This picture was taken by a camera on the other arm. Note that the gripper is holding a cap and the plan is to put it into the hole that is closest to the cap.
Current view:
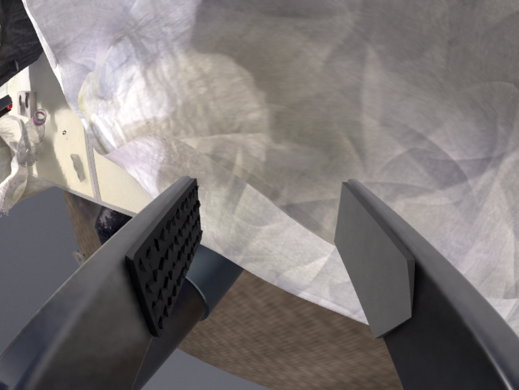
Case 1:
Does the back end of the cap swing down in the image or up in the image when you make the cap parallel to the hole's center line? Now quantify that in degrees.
Up, 6 degrees
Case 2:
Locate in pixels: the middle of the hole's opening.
(20, 101)
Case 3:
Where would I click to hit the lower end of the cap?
(11, 102)
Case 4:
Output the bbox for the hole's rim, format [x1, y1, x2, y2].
[19, 94, 21, 107]
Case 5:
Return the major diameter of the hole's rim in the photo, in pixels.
12 px
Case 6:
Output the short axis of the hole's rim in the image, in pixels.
3 px
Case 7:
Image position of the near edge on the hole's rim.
(21, 100)
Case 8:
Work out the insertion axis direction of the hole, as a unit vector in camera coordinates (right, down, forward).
[0.38, -0.34, 0.86]
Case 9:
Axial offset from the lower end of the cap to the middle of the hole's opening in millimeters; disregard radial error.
Hard to tell from this far: probably 0 to 65 mm. A closer look would help.
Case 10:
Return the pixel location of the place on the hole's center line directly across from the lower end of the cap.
(11, 102)
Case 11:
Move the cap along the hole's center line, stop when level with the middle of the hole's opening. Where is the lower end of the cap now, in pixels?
(20, 100)
